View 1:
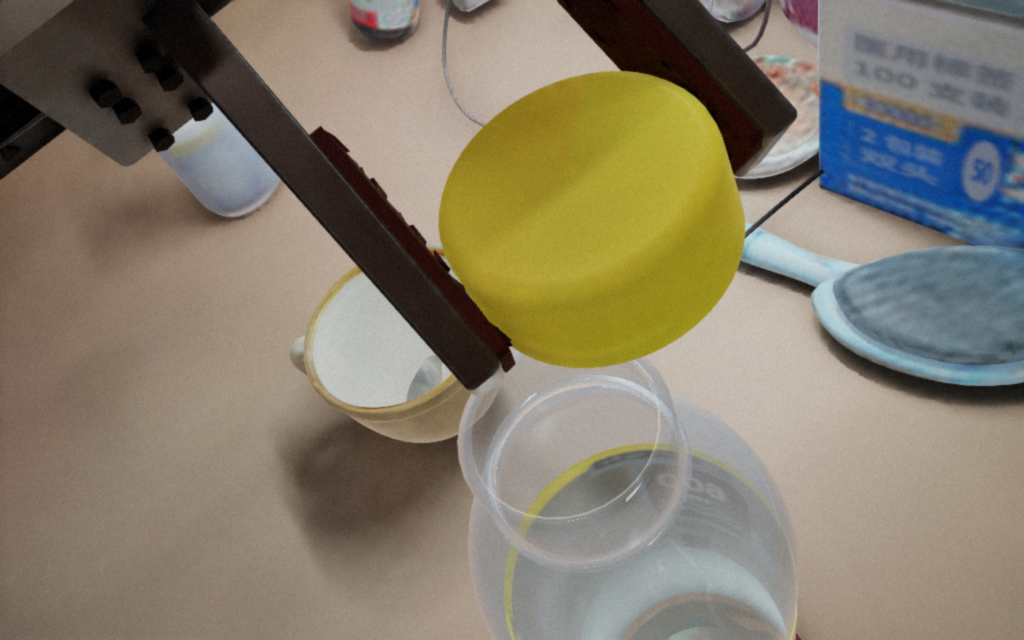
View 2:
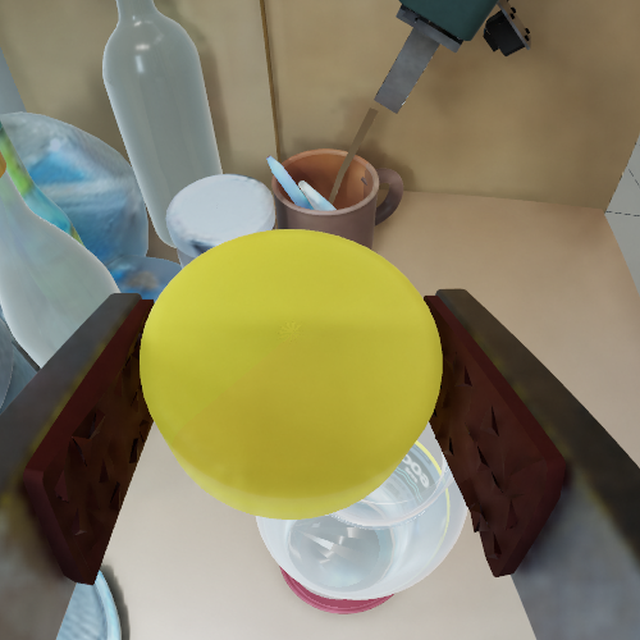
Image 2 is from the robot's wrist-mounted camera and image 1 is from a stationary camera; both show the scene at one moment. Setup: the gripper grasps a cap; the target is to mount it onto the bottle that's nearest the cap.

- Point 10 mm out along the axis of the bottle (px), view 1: (546, 396)
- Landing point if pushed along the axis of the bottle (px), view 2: (297, 447)
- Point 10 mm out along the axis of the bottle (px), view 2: (392, 408)
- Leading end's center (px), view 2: (289, 391)
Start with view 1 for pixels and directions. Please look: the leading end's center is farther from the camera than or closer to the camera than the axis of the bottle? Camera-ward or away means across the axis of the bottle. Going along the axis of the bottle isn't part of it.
Farther
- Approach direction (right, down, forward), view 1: [0.29, 0.55, 0.79]
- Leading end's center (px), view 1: (605, 248)
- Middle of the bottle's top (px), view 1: (562, 425)
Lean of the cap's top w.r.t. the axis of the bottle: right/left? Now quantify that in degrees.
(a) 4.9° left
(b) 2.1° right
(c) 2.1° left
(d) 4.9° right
a
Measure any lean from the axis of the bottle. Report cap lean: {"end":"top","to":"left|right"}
{"end":"top","to":"left"}
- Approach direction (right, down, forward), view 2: [0.09, 0.64, 0.77]
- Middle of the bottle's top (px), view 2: (386, 427)
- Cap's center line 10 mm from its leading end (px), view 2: (291, 361)
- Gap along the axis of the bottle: 26.9 mm
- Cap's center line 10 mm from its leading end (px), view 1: (584, 206)
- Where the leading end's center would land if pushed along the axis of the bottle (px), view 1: (636, 344)
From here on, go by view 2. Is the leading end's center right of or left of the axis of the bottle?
Left
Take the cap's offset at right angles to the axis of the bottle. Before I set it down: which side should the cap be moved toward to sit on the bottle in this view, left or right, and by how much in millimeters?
Right, 18.0 millimeters
